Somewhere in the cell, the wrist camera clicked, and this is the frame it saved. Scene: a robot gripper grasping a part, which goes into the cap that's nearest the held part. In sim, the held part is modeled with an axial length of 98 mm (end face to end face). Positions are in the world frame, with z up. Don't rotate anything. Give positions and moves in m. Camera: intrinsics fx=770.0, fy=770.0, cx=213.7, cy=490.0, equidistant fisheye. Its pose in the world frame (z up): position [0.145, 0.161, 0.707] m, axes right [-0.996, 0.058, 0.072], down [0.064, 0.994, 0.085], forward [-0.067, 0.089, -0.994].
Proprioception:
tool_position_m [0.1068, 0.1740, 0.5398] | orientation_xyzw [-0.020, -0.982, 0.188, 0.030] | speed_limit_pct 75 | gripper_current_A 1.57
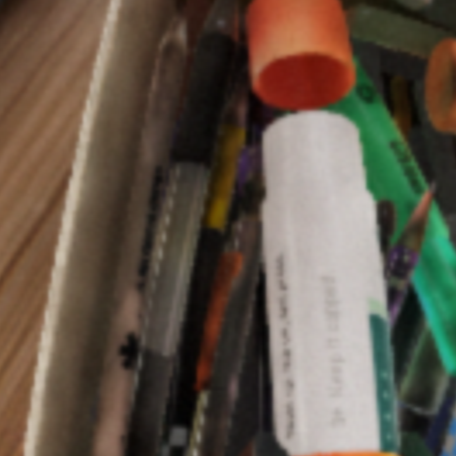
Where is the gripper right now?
[0.1068, 0.1740, 0.5398]
